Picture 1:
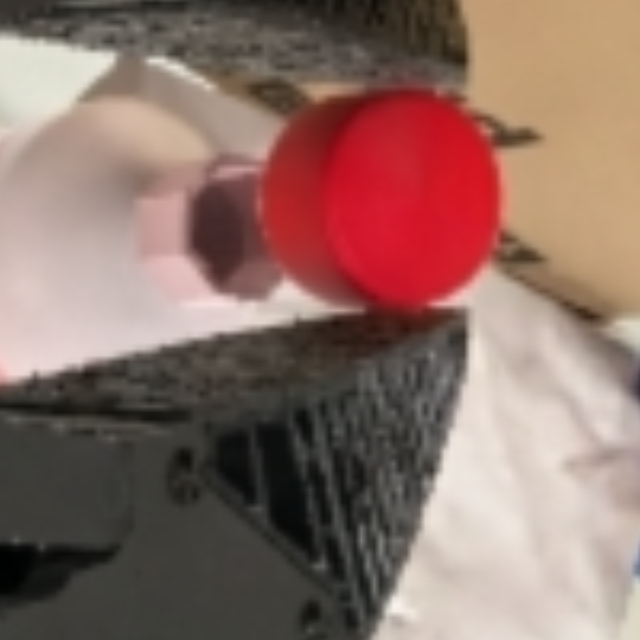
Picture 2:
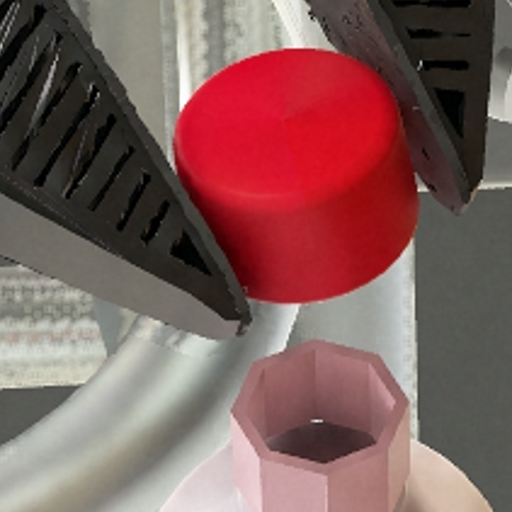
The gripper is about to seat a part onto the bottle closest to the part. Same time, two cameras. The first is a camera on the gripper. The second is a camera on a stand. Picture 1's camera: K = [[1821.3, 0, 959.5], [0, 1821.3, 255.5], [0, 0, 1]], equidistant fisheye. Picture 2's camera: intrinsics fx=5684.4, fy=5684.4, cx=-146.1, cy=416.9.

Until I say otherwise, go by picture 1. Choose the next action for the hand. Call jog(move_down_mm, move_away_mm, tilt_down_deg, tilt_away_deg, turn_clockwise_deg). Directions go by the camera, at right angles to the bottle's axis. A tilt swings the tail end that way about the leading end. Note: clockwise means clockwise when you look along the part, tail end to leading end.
jog(0.7, 2.4, -4, 6, 0)
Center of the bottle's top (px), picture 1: [244, 225]
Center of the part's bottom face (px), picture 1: [347, 201]
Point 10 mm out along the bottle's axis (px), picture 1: [287, 218]
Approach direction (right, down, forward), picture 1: [-0.81, 0.08, 0.57]
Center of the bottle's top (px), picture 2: [321, 405]
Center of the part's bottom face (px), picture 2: [305, 227]
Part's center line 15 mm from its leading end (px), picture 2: [284, 124]
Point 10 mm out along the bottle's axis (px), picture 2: [318, 344]
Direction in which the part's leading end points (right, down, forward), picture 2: [0.20, 0.67, 0.72]
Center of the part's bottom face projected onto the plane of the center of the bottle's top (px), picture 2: [312, 389]
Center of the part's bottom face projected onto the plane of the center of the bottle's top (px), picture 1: [227, 223]
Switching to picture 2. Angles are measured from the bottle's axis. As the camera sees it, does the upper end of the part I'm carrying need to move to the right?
Yes
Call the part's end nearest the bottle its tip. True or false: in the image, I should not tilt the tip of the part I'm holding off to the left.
False
